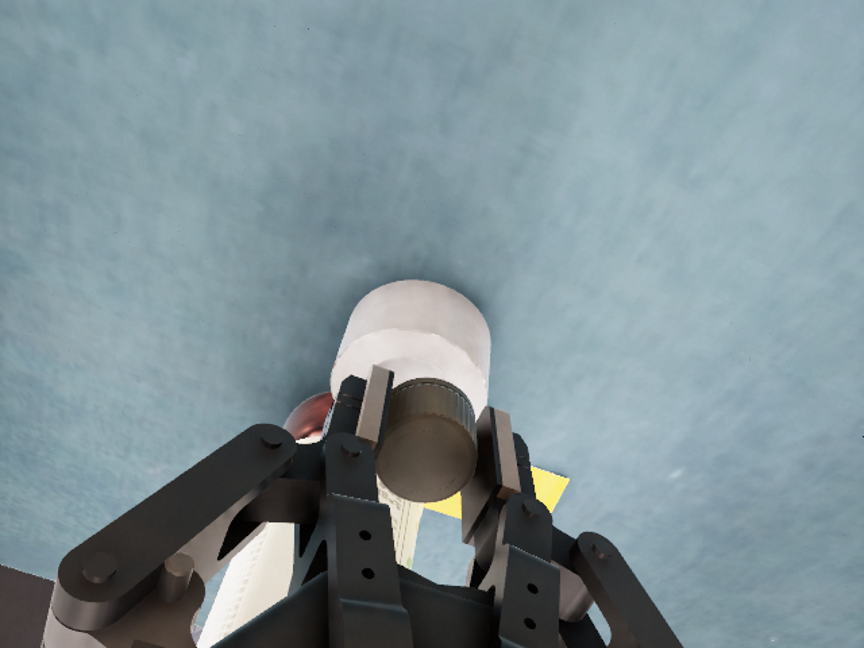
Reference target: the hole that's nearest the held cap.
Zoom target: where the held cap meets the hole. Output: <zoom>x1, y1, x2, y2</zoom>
<zoom>220, 210, 550, 540</zoom>
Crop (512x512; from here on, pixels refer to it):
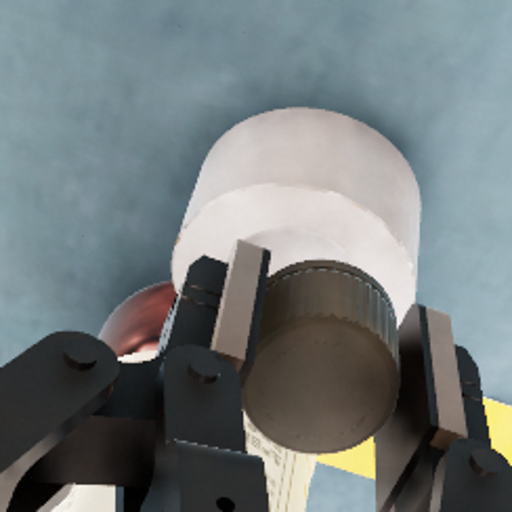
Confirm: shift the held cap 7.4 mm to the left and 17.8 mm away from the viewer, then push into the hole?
No. Tilt the held cap's back end 4 degrees to the left and 11 degrees away from the viewer, pivoting on its leading end. Then make that move, and guide it straight in.
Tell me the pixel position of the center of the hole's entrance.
[292, 284]
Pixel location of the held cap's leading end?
[320, 329]
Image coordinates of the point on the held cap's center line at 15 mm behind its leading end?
[318, 375]
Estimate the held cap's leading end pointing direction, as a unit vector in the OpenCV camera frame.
[0.01, -0.42, 0.91]
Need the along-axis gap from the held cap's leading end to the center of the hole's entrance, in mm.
31.1 mm
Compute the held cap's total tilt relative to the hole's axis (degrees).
11 degrees
